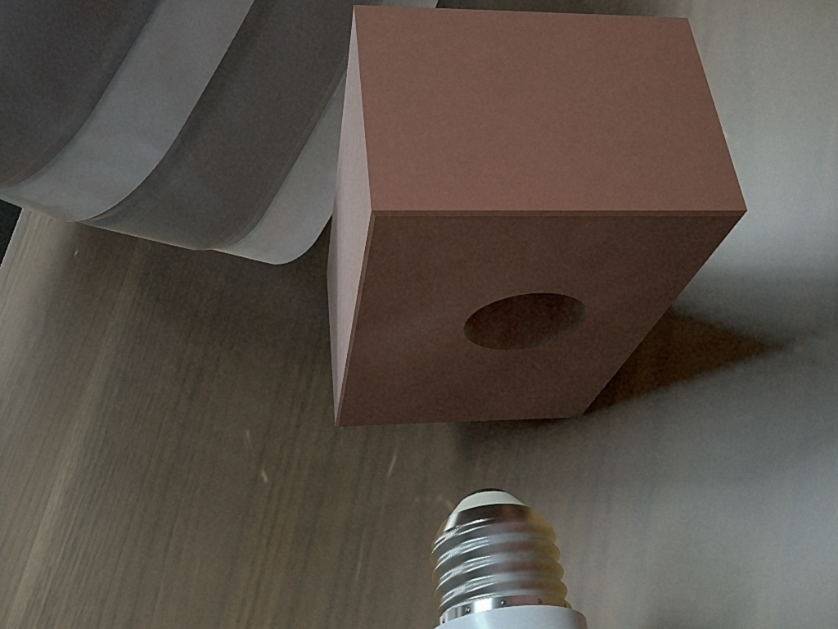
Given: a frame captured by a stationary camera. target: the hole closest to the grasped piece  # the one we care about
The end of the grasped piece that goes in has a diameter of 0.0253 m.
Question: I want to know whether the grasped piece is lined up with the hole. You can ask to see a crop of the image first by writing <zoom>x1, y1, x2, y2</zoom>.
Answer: <zoom>200, 109, 720, 629</zoom>
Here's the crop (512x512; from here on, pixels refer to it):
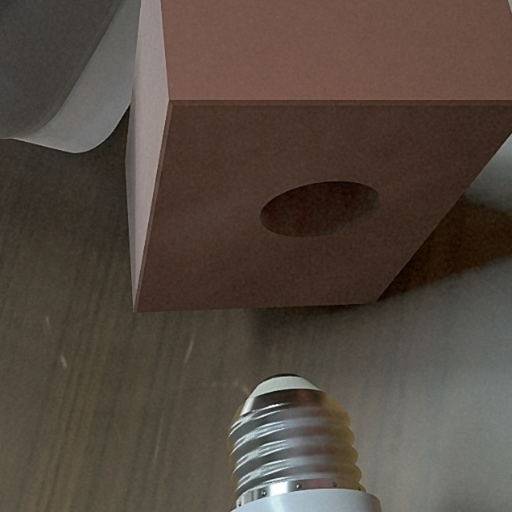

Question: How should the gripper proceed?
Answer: Swing the grasped piece's back end 8° further from the camera, pivoting on its leading end. Move the grasped piece 13 mm to the right and 7 mm nearer to the camera. Then push it straight in.

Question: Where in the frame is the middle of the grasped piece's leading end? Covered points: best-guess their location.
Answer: [281, 379]

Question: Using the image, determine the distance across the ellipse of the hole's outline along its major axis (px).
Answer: 123

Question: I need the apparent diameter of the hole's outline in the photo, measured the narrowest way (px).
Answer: 53

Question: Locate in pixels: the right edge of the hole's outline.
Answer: [381, 201]

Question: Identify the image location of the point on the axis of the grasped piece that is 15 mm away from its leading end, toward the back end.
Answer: [291, 449]

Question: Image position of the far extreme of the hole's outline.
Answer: [322, 235]

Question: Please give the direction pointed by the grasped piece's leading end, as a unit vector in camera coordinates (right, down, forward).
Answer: [-0.10, -0.81, 0.58]

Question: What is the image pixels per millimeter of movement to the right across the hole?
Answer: 4.7

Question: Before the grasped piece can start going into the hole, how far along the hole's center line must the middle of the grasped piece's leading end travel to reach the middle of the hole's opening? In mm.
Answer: 34 mm

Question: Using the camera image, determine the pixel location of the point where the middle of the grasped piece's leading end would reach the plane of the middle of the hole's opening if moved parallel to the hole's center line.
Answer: [261, 232]

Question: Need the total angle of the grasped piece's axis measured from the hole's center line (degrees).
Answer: 8
